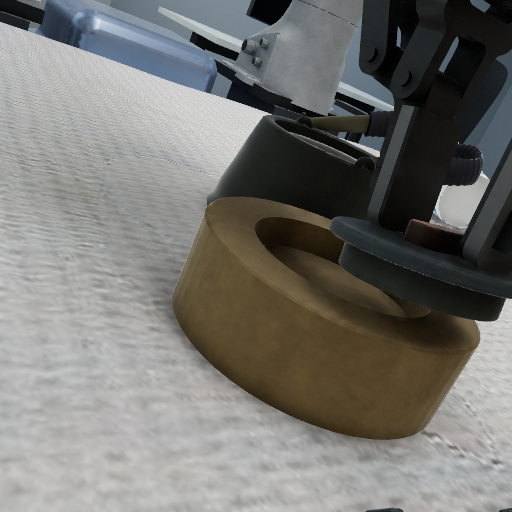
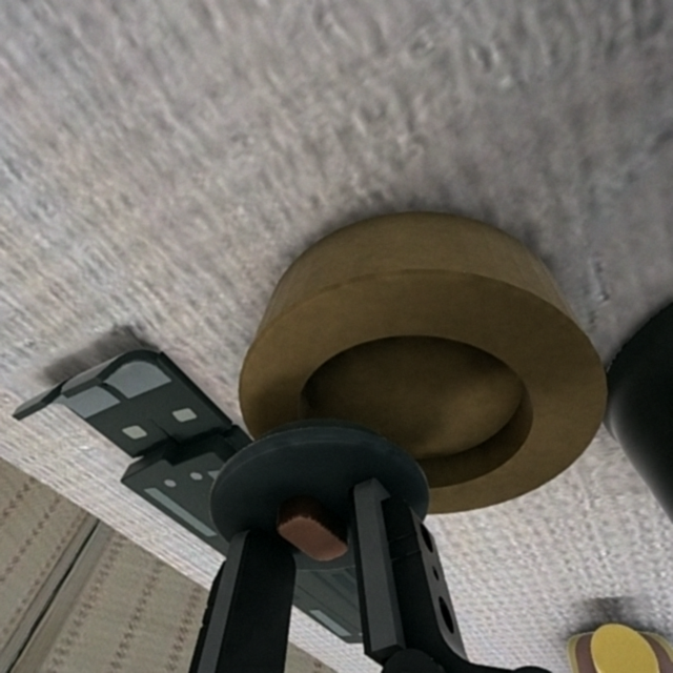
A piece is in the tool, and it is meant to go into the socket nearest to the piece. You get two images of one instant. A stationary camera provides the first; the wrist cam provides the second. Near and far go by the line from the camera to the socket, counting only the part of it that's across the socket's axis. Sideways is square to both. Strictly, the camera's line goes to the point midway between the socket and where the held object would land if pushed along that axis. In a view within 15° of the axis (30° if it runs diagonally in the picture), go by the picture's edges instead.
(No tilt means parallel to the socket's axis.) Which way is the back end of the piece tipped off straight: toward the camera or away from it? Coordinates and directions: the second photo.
The back end is tipped toward the camera.
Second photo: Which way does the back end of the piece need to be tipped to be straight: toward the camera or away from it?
The back end needs to be tipped away from the camera.
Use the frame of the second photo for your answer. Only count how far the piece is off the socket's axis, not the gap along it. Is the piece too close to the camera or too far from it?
Too far
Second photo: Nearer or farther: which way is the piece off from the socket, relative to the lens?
Farther
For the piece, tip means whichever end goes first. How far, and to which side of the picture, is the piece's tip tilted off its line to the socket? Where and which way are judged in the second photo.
9° to the left
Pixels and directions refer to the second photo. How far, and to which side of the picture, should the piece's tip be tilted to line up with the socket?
9° to the right
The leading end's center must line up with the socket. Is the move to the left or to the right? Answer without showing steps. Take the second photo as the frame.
Right
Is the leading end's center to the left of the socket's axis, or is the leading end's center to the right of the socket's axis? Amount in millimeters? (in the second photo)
25 mm left
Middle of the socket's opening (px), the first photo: (343, 262)
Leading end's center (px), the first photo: (415, 288)
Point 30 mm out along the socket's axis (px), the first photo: (382, 184)
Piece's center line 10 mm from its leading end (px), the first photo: (427, 257)
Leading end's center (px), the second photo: (320, 476)
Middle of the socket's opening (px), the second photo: (410, 424)
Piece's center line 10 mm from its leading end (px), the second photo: (320, 505)
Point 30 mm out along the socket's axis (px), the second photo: (413, 526)
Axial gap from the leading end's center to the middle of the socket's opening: 9 mm
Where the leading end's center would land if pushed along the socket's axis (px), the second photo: (324, 451)
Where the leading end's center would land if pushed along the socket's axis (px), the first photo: (401, 312)
